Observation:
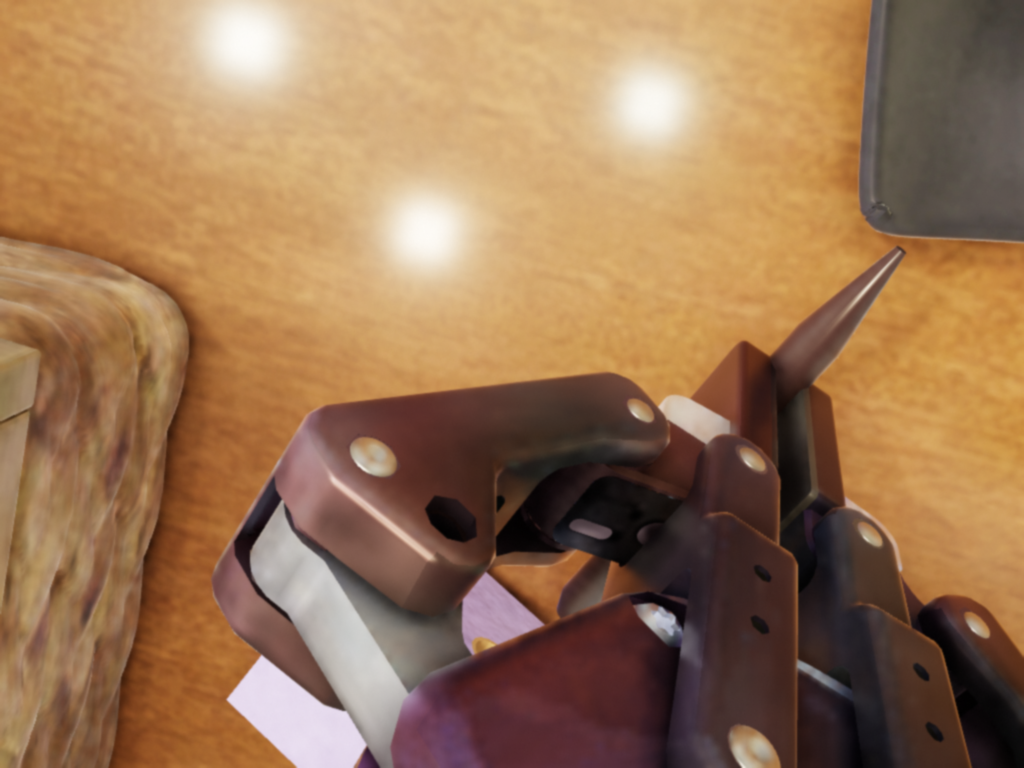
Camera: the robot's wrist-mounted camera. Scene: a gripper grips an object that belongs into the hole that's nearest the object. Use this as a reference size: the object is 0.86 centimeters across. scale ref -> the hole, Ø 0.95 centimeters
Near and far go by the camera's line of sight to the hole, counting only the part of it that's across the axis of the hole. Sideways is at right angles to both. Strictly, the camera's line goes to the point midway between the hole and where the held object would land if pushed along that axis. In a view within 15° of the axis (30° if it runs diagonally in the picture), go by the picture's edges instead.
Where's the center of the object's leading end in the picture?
[567, 613]
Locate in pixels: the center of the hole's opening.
[493, 657]
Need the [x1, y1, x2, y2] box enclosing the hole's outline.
[475, 640, 511, 675]
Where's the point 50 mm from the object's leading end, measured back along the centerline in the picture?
[709, 458]
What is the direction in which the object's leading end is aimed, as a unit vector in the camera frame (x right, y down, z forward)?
[-0.51, 0.69, 0.52]
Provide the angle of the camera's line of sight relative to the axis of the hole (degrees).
62 deg
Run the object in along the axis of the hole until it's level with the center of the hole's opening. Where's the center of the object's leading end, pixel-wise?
[518, 667]
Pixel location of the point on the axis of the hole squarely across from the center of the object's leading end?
[541, 602]
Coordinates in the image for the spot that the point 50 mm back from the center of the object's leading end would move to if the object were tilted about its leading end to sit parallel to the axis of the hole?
[722, 440]
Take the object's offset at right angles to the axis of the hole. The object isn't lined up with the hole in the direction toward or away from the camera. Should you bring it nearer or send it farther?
Nearer
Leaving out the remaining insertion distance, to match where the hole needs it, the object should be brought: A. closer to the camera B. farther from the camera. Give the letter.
A
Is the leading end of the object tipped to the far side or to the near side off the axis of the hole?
far side
